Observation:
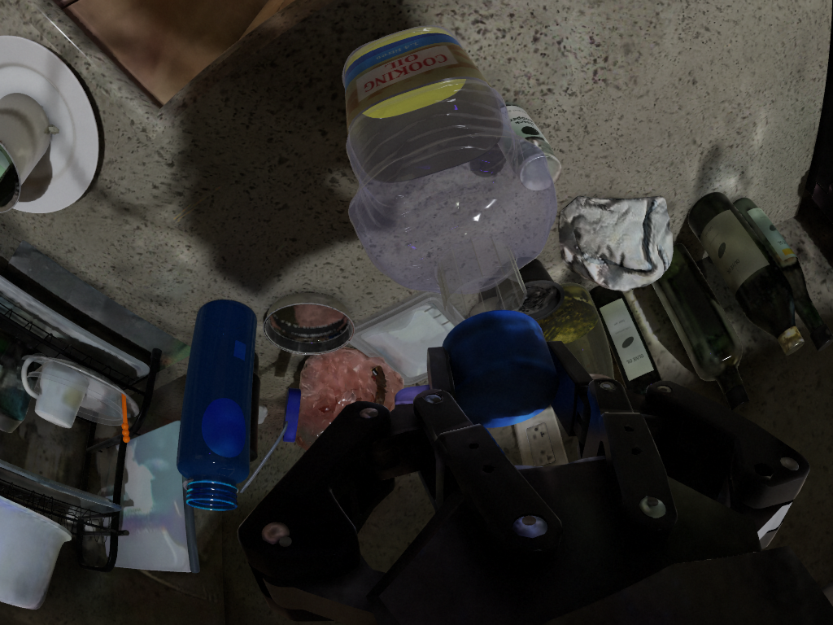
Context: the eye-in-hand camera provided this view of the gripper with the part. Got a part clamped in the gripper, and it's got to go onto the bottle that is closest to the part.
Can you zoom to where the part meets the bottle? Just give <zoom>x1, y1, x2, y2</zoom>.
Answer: <zoom>350, 230, 580, 460</zoom>
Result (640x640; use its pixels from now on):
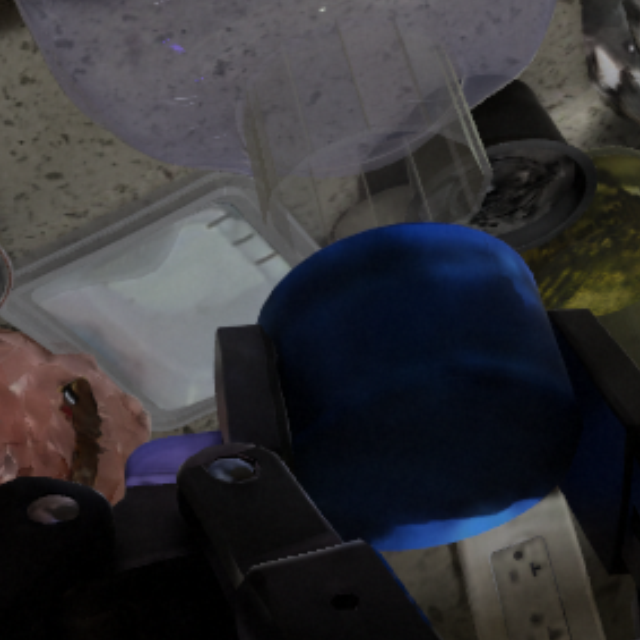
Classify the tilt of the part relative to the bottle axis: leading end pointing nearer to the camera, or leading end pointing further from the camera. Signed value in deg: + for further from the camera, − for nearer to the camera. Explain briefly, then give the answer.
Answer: If it were straight, the part would be seen about 61° from end-on
It's seen about 52° from end-on
Its rear end leans 61 - 52 = 9° nearer to the camera, so its leading end points further from the camera
Answer: +9
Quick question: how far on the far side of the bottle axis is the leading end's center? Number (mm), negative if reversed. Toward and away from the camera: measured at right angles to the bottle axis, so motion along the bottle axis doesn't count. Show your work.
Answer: Leading end at (395, 319), bottle at (379, 202)
Gap along the axis ≈ 20.5 mm
Pushed straight on, it lands at (364, 207)
Its miss has a component of 1.0 px further from the camera
Scale that way ≈ 3.76 px/mm
Offset = 1.0 / 3.76 = 0.3 mm
Answer: +0.3
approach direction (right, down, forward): [-0.13, -0.80, 0.59]
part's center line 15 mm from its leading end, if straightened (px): (419, 411)
